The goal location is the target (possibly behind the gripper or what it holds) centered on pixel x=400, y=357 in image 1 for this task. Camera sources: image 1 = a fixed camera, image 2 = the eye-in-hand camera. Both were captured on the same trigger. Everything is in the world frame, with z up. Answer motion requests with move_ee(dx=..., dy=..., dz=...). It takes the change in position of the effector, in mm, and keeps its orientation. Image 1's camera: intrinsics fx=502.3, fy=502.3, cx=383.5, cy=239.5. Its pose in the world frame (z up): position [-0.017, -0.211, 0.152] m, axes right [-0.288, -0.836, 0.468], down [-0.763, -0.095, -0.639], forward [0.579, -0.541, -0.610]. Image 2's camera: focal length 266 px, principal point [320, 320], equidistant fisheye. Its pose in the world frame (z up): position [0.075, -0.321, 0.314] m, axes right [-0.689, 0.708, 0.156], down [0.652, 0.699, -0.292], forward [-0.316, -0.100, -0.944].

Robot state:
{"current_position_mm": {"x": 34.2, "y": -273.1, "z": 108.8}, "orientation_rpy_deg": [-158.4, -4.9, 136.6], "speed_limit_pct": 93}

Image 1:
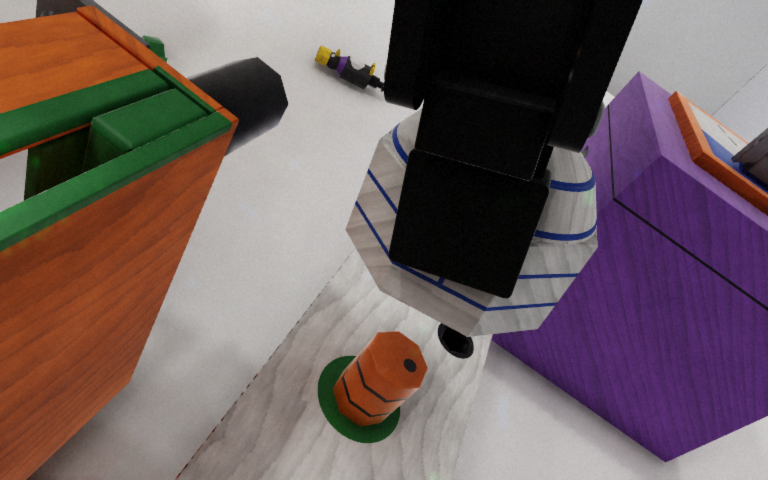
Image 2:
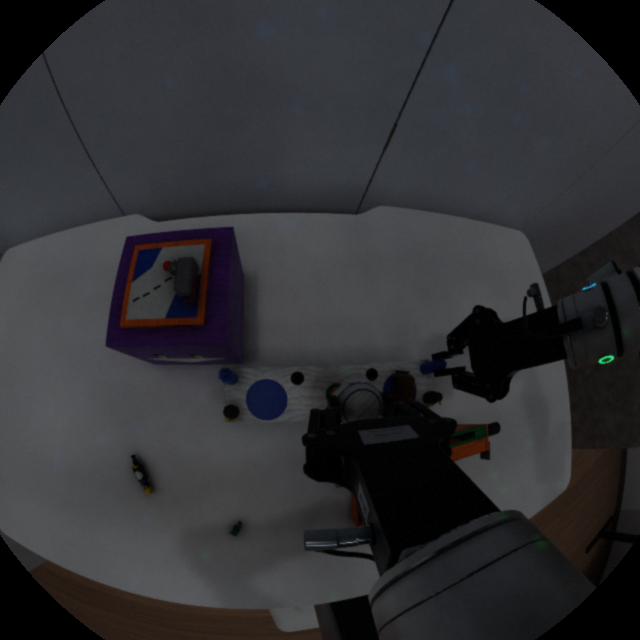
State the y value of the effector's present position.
-273.1 mm
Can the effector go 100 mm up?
move_ee(dx=0.0, dy=0.0, dz=100.0)
